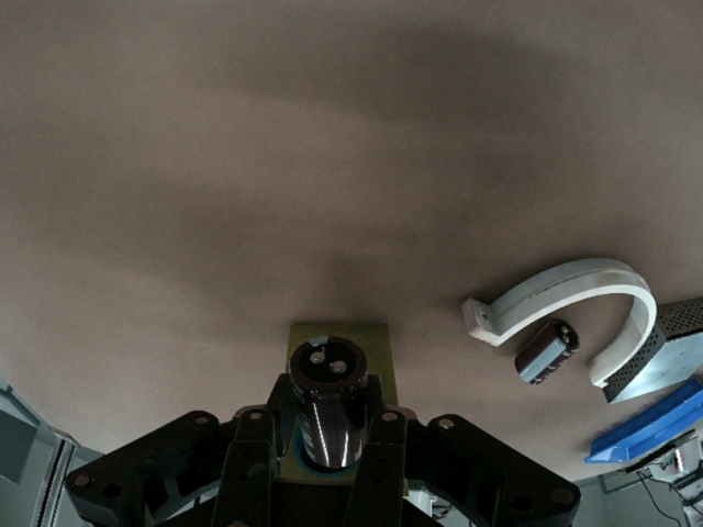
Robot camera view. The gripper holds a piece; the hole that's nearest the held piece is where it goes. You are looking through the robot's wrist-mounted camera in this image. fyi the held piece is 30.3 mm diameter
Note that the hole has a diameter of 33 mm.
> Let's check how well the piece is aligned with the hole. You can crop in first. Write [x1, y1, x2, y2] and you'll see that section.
[230, 310, 410, 490]
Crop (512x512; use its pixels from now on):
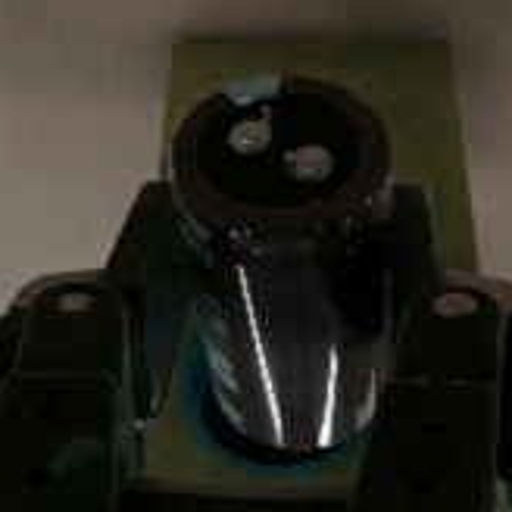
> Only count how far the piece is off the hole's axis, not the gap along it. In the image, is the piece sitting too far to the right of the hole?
Yes
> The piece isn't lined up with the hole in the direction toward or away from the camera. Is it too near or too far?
Too near
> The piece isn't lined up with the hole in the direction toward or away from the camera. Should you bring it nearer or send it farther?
Farther
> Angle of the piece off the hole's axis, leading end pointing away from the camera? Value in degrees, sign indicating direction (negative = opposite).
-12
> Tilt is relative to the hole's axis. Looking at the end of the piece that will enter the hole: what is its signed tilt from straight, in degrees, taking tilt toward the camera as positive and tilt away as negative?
12°
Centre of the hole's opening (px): [281, 380]
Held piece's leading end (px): [301, 378]
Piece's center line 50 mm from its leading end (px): [283, 196]
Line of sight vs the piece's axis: 31°
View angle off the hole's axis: 20°
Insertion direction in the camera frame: [0.00, 0.75, 0.66]
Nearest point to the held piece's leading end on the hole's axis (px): [280, 374]
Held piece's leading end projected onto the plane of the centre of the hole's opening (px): [301, 383]
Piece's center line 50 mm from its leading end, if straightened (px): [287, 256]
